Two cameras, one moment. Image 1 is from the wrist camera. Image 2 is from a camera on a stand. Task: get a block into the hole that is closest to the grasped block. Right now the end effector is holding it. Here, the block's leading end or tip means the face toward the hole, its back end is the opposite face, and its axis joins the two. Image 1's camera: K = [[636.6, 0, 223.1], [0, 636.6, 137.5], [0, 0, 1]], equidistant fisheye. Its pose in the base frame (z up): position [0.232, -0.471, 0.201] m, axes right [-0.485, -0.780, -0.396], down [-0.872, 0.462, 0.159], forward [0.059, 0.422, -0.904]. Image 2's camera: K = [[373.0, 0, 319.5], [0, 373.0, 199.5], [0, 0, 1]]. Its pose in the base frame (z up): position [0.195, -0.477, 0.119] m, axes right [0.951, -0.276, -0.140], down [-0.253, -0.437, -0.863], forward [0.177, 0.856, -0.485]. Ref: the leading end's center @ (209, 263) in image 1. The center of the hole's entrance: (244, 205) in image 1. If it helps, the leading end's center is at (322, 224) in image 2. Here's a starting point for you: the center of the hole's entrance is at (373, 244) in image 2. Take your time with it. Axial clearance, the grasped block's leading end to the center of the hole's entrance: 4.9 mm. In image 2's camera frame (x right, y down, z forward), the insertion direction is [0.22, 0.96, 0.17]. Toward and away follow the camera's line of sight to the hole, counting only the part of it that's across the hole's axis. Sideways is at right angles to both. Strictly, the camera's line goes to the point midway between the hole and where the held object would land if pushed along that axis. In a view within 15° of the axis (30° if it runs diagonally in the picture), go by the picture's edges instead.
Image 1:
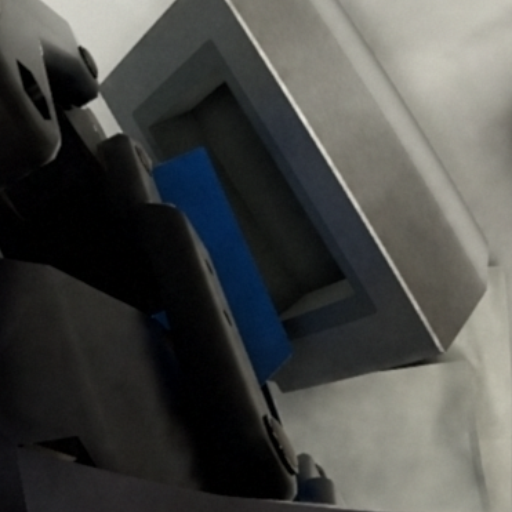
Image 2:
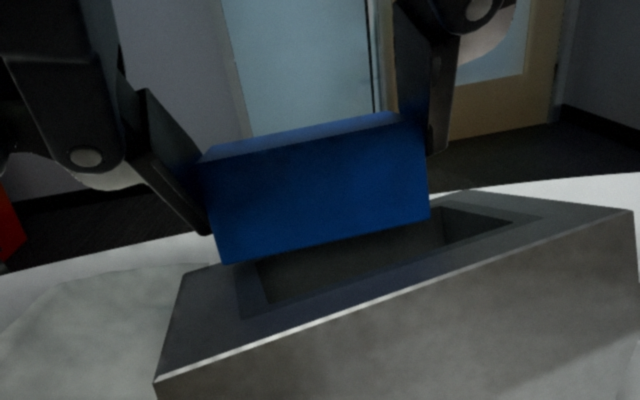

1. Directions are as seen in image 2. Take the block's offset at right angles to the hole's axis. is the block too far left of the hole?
yes
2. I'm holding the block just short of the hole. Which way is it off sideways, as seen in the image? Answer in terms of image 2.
Left.
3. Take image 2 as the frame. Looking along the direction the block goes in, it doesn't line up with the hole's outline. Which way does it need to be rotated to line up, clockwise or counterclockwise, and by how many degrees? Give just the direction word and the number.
counterclockwise 10
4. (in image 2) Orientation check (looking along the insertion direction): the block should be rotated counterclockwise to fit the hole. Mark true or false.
True
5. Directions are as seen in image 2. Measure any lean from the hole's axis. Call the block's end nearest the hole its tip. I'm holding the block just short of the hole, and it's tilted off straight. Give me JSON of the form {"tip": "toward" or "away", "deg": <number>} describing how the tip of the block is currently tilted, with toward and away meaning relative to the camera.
{"tip": "away", "deg": 9}
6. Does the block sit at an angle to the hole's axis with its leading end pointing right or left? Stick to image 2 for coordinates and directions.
left
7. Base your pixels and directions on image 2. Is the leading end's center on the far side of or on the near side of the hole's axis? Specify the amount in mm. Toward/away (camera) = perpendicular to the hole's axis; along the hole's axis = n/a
far side, 14.5 mm
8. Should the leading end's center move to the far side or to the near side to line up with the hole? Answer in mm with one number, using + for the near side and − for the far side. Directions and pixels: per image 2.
14.5
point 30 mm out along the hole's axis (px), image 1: (160, 256)
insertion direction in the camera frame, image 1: [0.63, -0.30, 0.71]
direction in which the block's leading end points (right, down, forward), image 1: [0.53, -0.23, 0.81]
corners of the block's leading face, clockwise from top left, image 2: (231, 227), (398, 191), (432, 220), (222, 267)
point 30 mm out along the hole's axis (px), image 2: (350, 134)
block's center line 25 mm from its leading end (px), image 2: (306, 145)
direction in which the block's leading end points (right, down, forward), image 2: [0.18, 0.93, 0.32]
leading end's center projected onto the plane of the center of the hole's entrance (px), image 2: (325, 239)
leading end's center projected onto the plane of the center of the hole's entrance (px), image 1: (221, 255)
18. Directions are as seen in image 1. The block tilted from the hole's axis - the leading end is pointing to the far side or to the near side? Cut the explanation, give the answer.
far side
